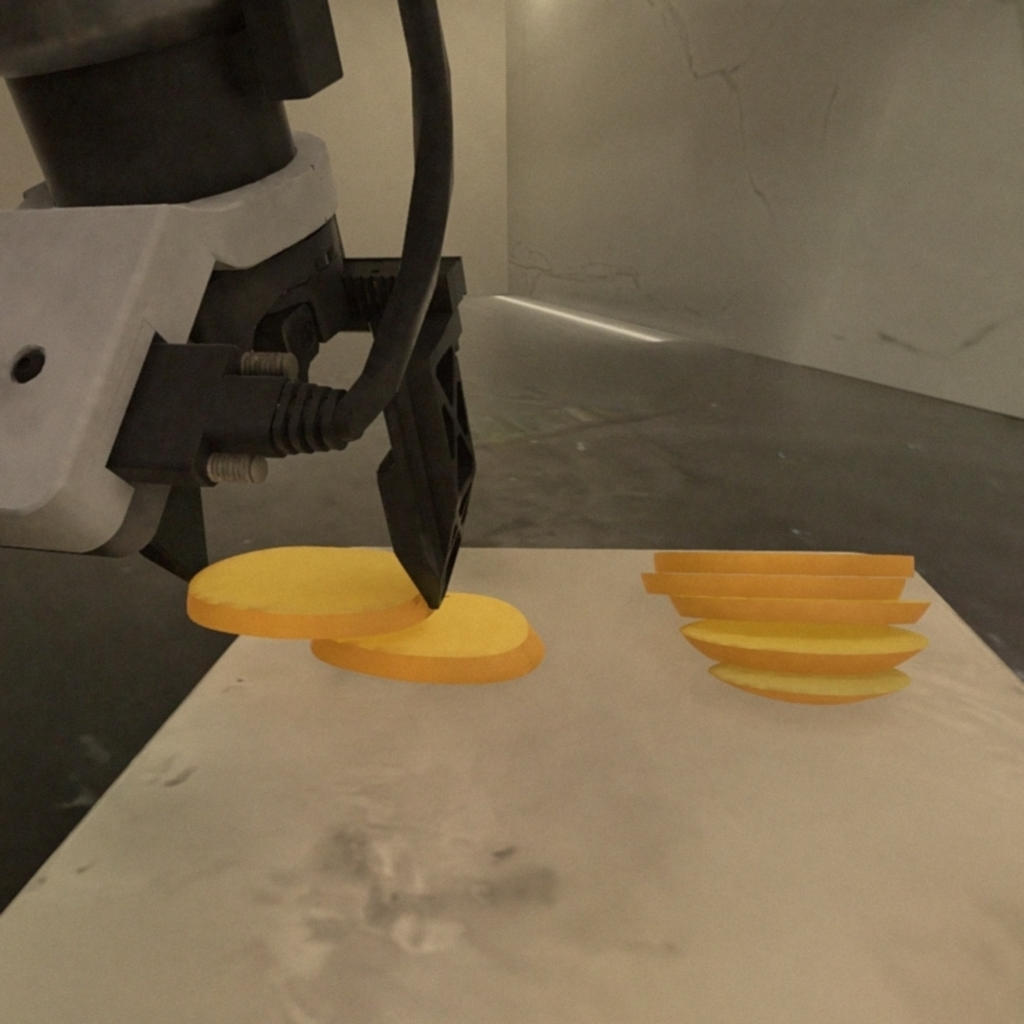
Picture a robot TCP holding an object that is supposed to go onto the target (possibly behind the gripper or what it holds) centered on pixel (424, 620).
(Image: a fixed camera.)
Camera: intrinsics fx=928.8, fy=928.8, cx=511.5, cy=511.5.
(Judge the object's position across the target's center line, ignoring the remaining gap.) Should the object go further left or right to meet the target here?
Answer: right

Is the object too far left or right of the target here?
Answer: left

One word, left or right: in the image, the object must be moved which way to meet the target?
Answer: right

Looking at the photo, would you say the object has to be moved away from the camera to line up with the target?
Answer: No

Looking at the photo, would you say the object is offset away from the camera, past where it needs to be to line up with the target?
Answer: Yes

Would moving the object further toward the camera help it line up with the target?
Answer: Yes
